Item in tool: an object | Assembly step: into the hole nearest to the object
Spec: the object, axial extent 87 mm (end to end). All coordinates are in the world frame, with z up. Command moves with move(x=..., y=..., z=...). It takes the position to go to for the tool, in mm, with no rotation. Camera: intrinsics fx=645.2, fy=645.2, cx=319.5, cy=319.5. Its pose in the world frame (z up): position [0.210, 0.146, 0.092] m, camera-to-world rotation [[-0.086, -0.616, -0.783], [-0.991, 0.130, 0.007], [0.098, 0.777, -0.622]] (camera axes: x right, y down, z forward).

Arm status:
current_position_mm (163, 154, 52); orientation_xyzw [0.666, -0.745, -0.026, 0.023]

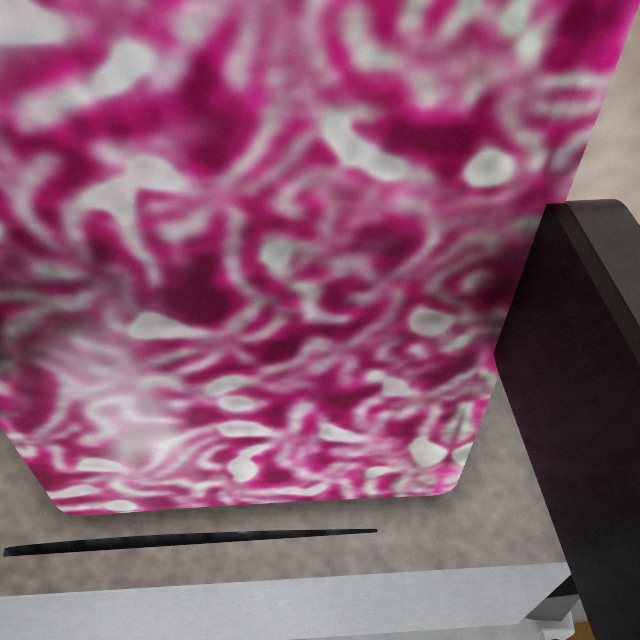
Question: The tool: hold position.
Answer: move(x=163, y=154, z=52)

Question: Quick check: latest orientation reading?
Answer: [0.666, -0.745, -0.026, 0.023]

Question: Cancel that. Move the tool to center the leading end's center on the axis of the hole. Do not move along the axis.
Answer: move(x=164, y=165, z=53)
